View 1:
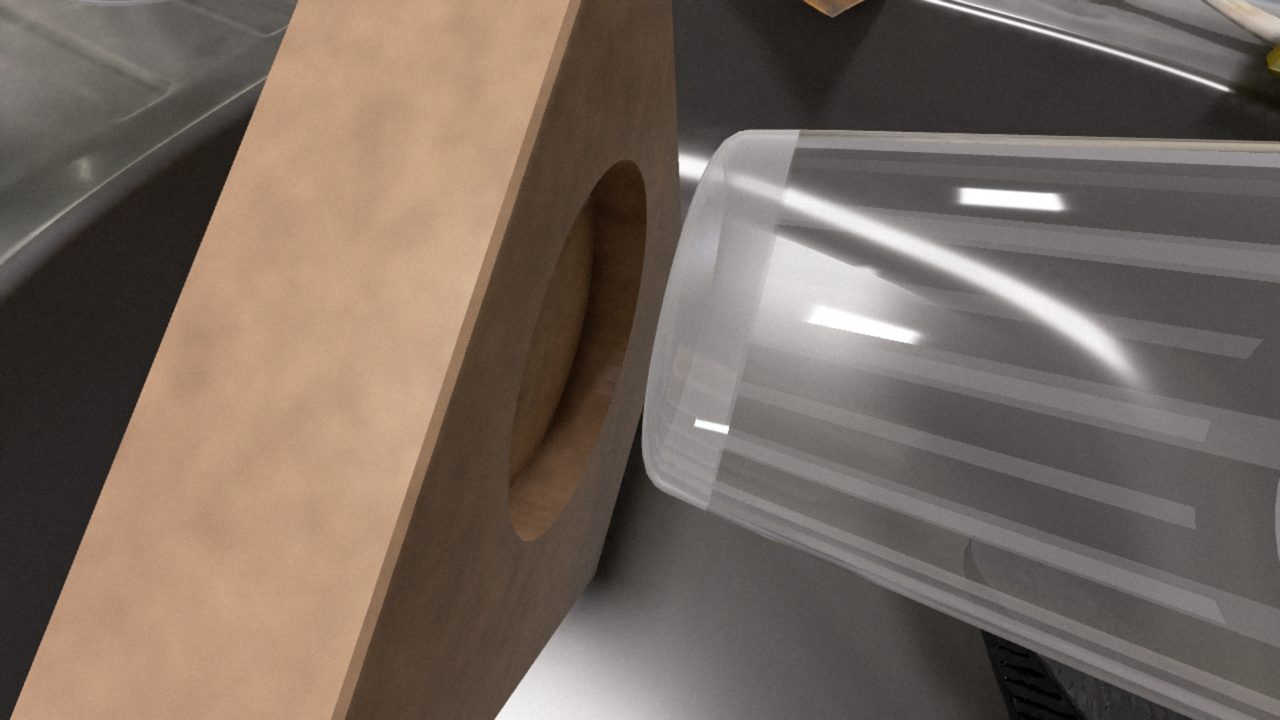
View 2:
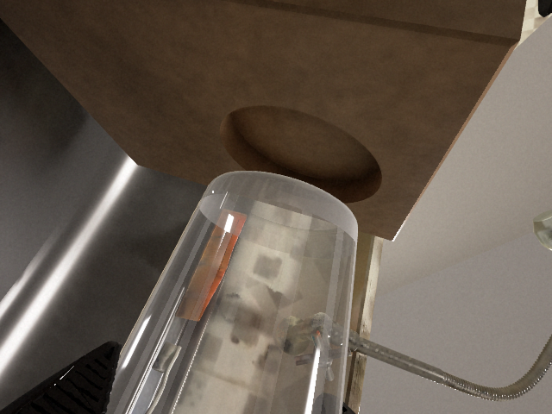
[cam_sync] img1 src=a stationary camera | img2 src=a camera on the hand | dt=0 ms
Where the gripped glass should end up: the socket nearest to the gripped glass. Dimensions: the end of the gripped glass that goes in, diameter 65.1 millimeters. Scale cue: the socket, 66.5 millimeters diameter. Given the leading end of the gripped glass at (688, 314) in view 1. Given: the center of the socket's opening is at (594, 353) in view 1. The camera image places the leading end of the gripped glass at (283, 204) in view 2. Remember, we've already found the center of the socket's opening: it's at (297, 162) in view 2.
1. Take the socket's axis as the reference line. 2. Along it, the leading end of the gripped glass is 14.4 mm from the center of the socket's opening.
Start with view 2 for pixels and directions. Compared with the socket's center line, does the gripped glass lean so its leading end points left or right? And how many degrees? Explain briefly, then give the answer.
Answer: Leading end at (283, 204)
50 mm back along its center line: (247, 326)
If it were straight, that would be at (237, 323)
The difference has a component of 10.6 px right
At about 2.71 px/mm, that's 10.6 / 2.71 = 3.9 mm
Its back end leans asin(3.9 / 50) = 4° that way, so its leading end points left
Answer: Left, 4 degrees
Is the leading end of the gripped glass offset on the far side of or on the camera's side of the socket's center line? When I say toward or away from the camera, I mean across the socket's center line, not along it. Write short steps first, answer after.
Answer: View 2: leading end at (283, 204), socket at (297, 162)
View 1: leading end at (688, 314), socket at (594, 353)
Let g be the gap along the axis, d the offset away from view 2's camera, and s the offset to the right in view 2
s ≈ 1.0 mm
In view 2 it looks 18.2 mm out along the axis: 0.89 g + 0.46 d = 18.2
In view 1 it looks -11.5 mm across the axis (down is positive): -0.94 d - 0.33 s = -11.5
Solving: g = 14.3 mm, d = 11.9 mm
Answer: Far side
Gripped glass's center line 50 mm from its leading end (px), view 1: (986, 381)
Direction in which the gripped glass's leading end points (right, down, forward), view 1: [-0.95, -0.24, 0.21]
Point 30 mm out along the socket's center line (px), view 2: (270, 230)
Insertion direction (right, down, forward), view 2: [0.35, -0.88, 0.33]
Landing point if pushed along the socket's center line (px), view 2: (294, 175)
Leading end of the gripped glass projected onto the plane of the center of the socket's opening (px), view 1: (613, 295)
